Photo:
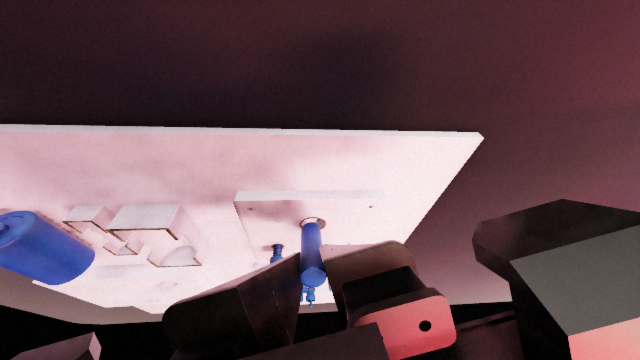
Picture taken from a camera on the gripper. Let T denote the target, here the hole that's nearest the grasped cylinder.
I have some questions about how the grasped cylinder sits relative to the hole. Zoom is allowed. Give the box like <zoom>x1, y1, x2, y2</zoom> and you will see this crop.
<zoom>260, 200, 370, 310</zoom>
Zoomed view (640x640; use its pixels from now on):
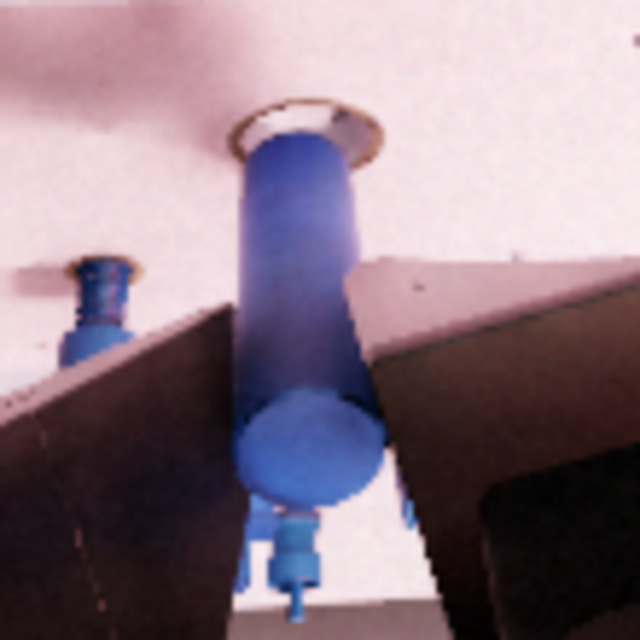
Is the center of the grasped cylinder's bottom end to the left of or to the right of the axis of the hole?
Left
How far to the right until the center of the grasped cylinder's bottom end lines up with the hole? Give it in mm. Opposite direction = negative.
+1.7
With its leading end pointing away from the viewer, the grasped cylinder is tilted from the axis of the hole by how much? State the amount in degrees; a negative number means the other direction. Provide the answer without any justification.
+27
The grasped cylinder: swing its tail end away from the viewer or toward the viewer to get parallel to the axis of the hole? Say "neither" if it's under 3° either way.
Away
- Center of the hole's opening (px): (306, 142)
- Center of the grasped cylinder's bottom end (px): (296, 177)
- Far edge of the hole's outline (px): (308, 175)
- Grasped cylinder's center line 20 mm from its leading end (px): (300, 268)
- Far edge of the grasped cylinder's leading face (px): (298, 225)
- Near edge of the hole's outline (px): (305, 105)
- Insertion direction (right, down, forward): [-0.07, -0.72, 0.69]
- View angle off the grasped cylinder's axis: 33°
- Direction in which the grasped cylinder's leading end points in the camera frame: [-0.07, -0.32, 0.94]
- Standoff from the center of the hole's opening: 5.4 mm
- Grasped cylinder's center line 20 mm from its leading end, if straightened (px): (302, 317)
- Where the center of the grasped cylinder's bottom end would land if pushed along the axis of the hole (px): (294, 143)
